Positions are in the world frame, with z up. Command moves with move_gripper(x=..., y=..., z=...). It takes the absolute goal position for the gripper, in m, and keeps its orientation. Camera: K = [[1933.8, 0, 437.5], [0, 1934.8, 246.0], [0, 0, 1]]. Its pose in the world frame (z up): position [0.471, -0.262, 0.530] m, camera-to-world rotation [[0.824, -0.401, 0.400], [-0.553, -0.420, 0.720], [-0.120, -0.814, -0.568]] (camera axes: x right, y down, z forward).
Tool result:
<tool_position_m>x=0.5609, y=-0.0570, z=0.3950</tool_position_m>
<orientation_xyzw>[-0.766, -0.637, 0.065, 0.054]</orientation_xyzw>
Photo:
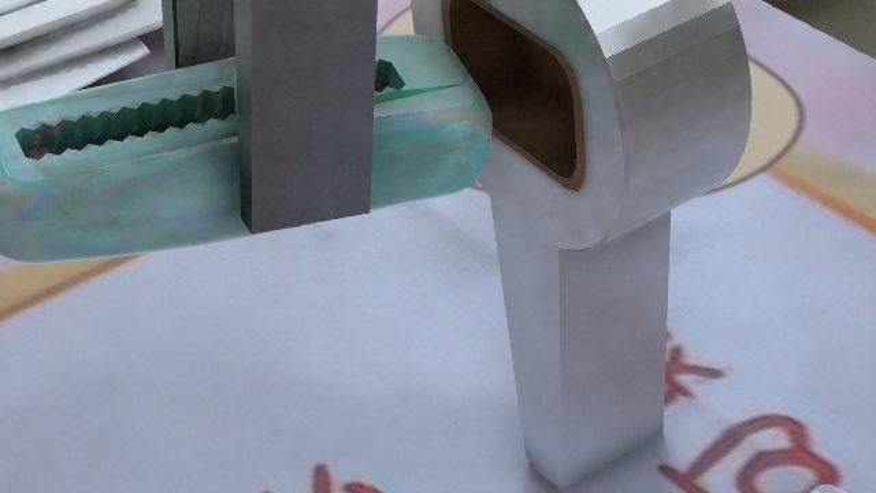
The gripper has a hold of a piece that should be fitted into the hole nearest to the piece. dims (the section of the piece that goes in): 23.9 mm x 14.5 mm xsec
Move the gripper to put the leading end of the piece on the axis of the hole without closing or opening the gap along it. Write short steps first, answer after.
Now at x=0.5609, y=-0.0570, z=0.3950
Move by x=0.0000, y=-0.0017, z=0.0012
x: 0.5609 + 0.0000 = 0.5609
y: -0.0570 - 0.0017 = -0.0587
z: 0.3950 + 0.0012 = 0.3962
Answer: move_gripper(x=0.5609, y=-0.0587, z=0.3962)

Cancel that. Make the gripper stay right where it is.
move_gripper(x=0.5609, y=-0.0570, z=0.3950)
